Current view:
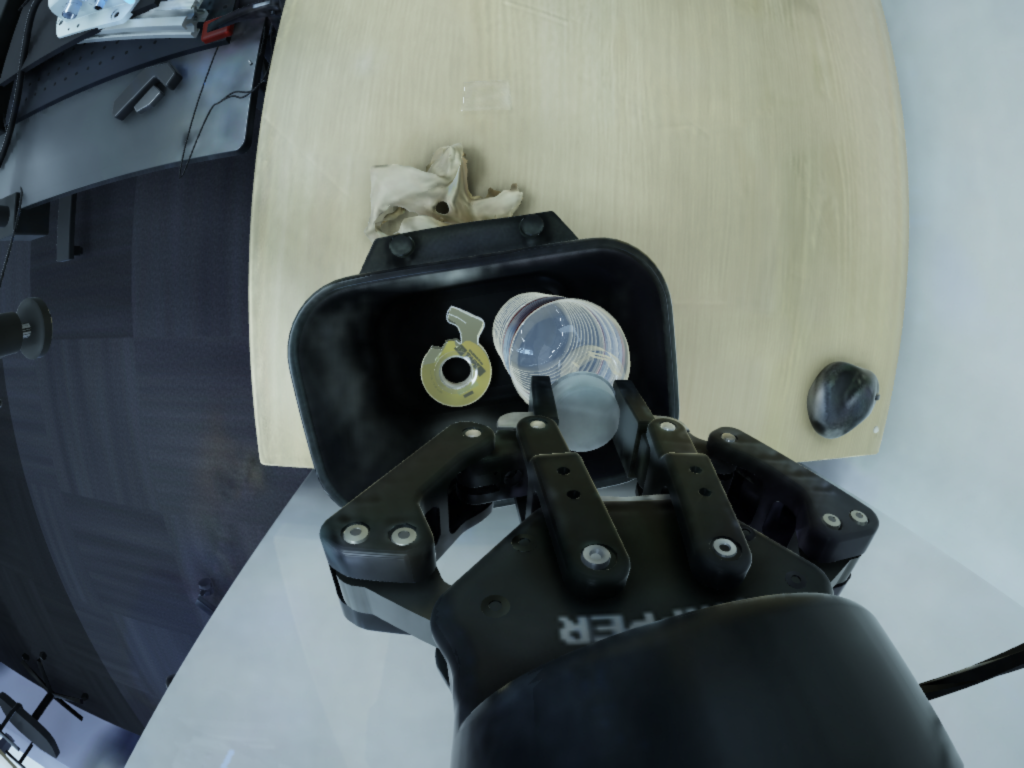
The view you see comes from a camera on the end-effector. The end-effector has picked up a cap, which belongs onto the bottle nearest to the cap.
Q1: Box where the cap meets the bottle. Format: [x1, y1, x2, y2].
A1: [510, 320, 690, 500]
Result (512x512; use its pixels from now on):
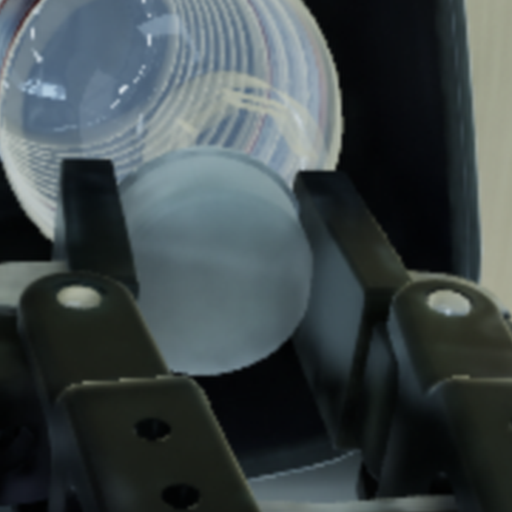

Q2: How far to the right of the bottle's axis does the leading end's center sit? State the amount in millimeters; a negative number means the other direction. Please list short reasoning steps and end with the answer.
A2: Leading end at (199, 245), bottle at (248, 171)
Gap along the axis ≈ 15.9 mm
Pushed straight on, it lands at (171, 216)
Its miss has a component of 75.2 px to the left
Scale that way ≈ 6.55 px/mm
Offset = 75.2 / 6.55 = 11.5 mm
So: -11.5

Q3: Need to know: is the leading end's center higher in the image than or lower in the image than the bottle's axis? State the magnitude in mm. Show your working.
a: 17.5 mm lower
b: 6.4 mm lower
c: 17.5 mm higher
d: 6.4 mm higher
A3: Leading end at (199, 245), bottle at (248, 171)
Gap along the axis ≈ 15.9 mm
Pushed straight on, it lands at (171, 216)
Its miss has a component of 42.3 px toward the bottom of the picture
Scale that way ≈ 6.63 px/mm
Offset = 42.3 / 6.63 = 6.4 mm
So: b

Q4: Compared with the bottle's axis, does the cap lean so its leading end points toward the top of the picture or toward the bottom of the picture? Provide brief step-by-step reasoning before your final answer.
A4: Leading end at (199, 245)
10 mm back along its center line: (210, 280)
If it were straight, that would be at (219, 267)
The difference has a component of 13.1 px toward the bottom of the picture
At about 7.5 px/mm, that's 13.1 / 7.5 = 1.7 mm
Its tail end leans asin(1.7 / 10) = 10° that way, so its leading end points toward the top of the picture
So: up
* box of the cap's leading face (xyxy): [91, 145, 304, 338]
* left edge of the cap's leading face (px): (91, 244)
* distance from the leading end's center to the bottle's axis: 13.1 mm
